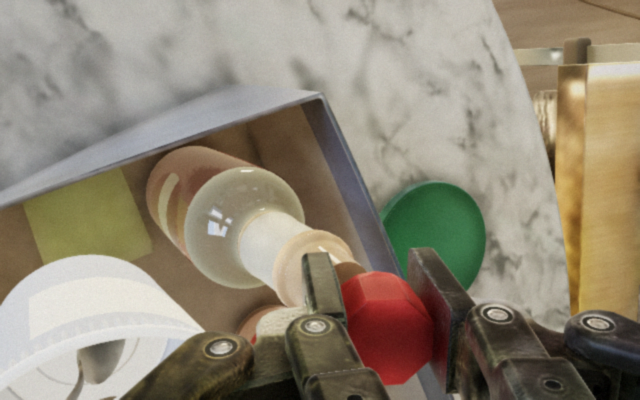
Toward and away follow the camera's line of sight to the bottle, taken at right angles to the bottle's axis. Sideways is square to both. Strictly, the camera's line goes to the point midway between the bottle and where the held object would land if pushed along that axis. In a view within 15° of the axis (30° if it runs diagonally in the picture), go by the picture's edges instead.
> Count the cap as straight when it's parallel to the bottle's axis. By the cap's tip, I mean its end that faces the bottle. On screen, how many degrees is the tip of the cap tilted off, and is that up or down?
18°, up
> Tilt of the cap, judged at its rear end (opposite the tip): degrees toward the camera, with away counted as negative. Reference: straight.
10°
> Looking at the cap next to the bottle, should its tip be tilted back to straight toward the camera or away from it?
Its tip should be tilted back toward the camera.
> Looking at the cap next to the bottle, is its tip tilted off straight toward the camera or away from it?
Its tip is tilted off away from the camera.
